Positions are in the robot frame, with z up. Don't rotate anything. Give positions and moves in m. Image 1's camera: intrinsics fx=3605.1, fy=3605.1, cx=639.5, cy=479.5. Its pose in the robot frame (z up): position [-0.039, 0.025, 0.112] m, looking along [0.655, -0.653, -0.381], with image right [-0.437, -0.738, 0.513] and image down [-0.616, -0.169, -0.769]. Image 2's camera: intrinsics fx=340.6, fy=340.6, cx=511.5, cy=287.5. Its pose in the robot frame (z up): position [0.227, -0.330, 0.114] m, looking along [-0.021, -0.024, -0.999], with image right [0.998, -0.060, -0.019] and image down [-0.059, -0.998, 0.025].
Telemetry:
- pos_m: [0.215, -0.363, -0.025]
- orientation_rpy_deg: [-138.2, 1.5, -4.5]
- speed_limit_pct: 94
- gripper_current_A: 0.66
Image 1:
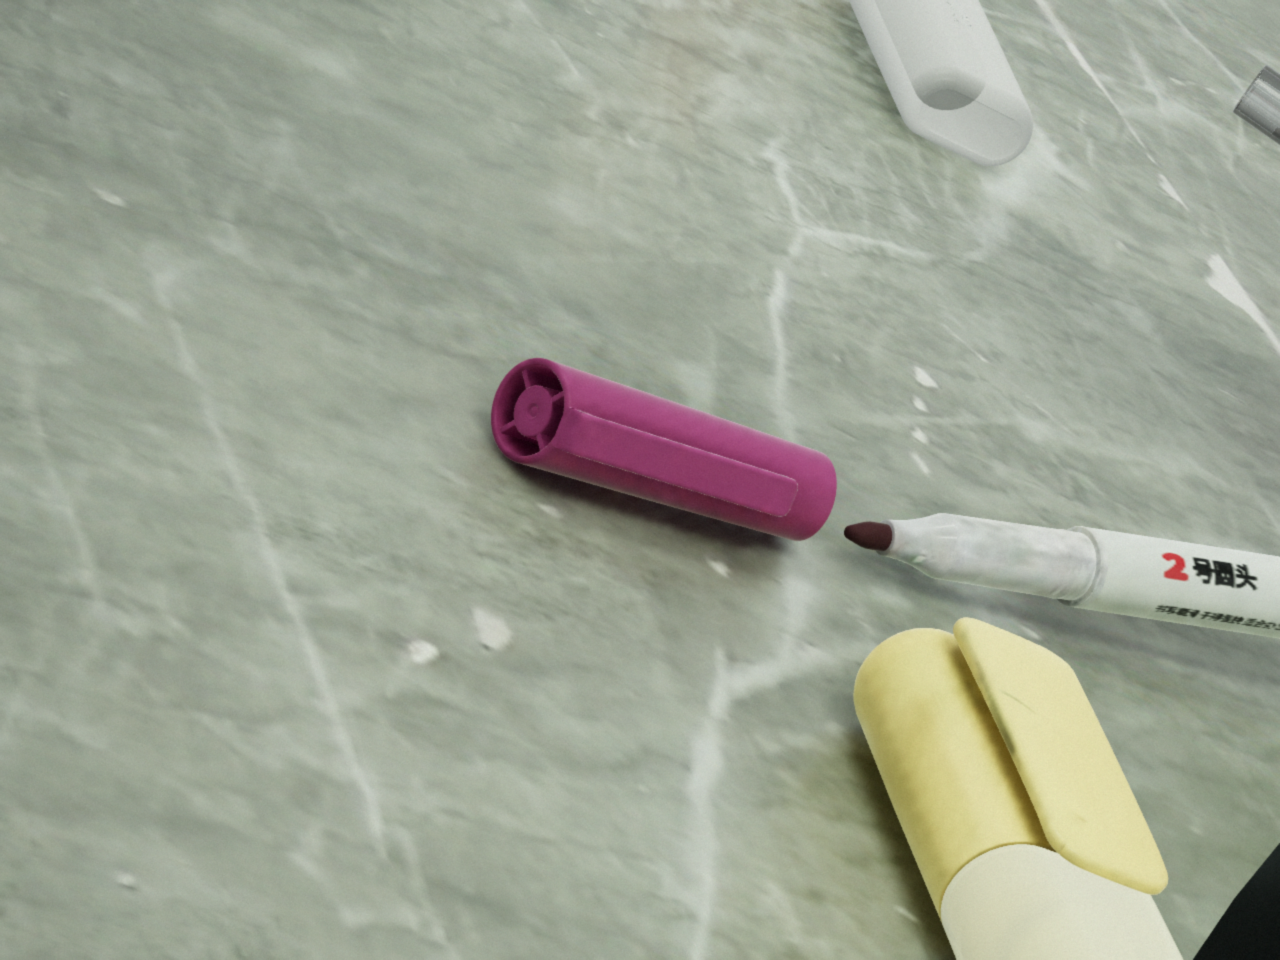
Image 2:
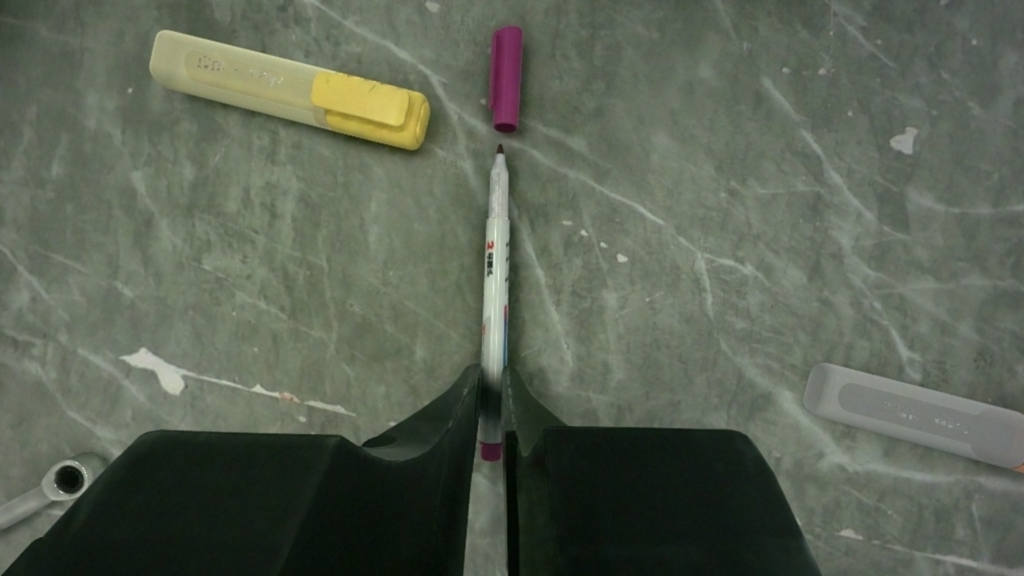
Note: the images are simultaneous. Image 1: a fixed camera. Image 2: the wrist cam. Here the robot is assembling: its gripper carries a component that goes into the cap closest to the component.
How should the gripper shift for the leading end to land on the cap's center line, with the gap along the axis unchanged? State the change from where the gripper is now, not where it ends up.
[0.002, 0.000, 0.002]
